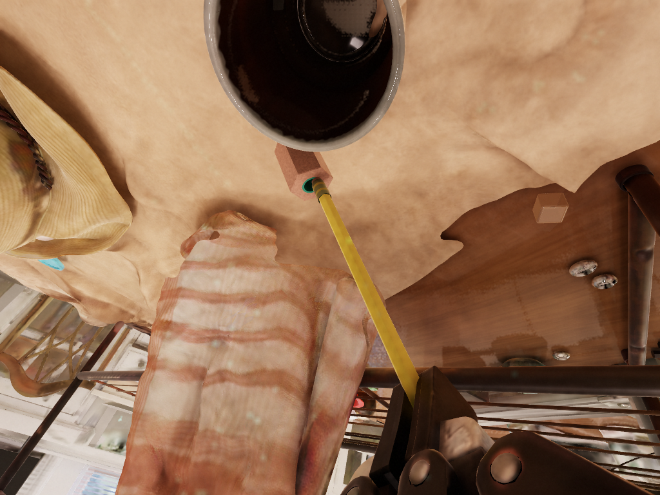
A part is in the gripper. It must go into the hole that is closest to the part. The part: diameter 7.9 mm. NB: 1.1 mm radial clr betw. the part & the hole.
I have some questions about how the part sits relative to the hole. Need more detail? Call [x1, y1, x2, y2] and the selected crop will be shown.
[250, 150, 350, 250]
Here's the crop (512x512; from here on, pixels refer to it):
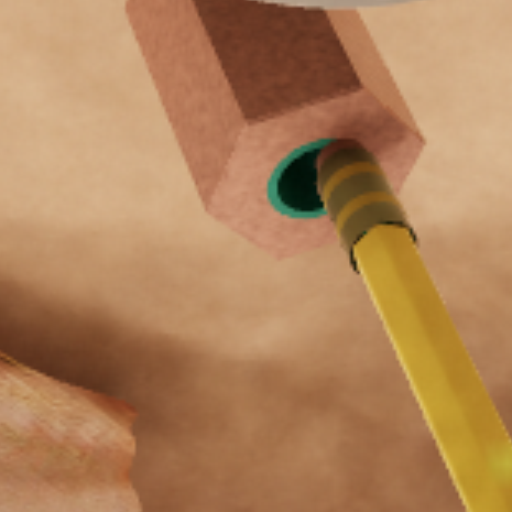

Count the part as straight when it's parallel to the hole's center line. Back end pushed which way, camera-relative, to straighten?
Away from the camera.

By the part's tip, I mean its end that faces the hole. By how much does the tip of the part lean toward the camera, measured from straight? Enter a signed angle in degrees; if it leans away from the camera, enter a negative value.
-9°

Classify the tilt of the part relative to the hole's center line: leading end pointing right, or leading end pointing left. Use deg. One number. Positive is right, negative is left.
0

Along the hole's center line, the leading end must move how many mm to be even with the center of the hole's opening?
1.2 mm

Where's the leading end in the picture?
(339,156)

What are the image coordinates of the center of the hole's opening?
(318,179)

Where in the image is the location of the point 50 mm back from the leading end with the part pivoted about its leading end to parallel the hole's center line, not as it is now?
(503,499)

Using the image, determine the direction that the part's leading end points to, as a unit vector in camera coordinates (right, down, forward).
[-0.30, -0.72, 0.63]

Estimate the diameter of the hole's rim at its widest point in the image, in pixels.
87 px

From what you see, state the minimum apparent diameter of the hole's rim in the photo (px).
59 px

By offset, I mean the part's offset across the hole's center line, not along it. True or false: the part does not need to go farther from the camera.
False

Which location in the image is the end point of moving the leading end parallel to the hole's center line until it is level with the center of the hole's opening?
(336,149)
